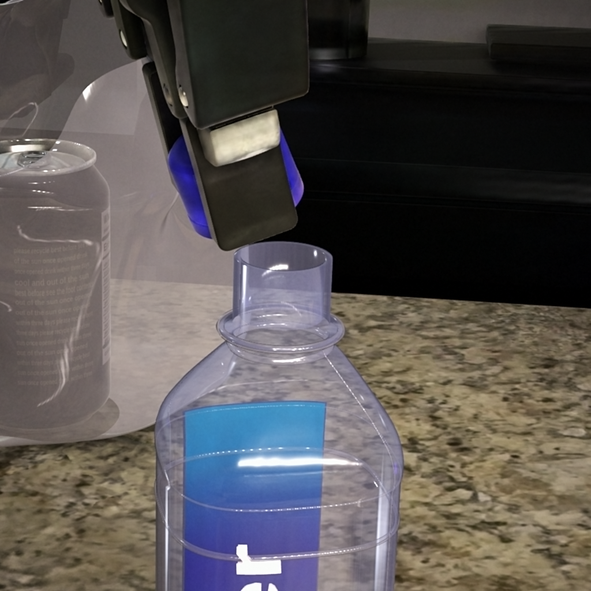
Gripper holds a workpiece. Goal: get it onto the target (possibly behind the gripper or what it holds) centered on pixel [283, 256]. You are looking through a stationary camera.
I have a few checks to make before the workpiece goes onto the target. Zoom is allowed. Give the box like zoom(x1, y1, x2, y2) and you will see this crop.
zoom(50, 50, 370, 370)
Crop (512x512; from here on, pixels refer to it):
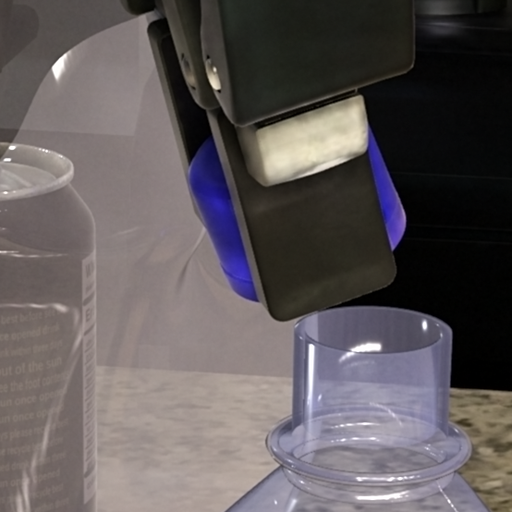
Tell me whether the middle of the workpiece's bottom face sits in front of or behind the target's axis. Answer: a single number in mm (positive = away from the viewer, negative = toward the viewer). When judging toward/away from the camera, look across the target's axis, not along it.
14
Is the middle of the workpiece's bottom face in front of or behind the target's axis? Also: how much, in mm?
14 mm behind
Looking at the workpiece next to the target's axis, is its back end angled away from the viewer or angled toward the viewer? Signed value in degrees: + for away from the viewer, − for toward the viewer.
-14
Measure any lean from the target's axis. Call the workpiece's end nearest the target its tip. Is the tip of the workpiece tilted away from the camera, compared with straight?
Yes
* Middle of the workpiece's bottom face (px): [316, 248]
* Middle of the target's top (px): [373, 329]
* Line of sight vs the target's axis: 71°
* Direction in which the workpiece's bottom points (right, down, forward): [0.32, 0.78, 0.54]
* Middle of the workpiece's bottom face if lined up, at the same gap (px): [375, 275]
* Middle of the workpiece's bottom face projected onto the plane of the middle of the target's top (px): [315, 301]
